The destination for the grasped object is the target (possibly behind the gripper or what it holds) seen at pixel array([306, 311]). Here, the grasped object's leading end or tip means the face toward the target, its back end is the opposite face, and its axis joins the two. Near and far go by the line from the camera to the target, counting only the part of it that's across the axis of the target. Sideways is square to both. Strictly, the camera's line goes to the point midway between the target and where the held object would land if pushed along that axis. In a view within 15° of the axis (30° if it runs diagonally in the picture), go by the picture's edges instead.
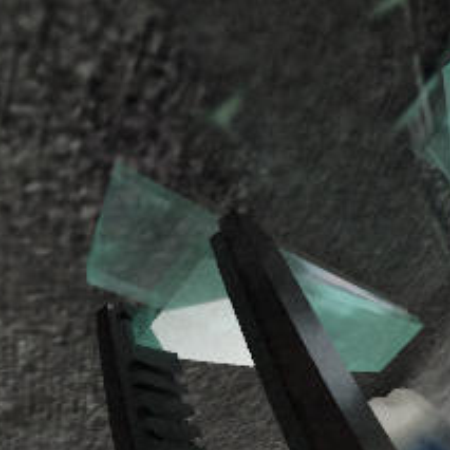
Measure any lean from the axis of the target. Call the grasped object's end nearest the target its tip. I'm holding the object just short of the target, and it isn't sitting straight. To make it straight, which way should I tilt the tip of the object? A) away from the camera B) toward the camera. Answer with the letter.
A
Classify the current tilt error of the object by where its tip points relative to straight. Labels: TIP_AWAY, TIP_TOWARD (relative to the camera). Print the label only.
TIP_TOWARD
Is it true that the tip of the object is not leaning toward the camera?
No
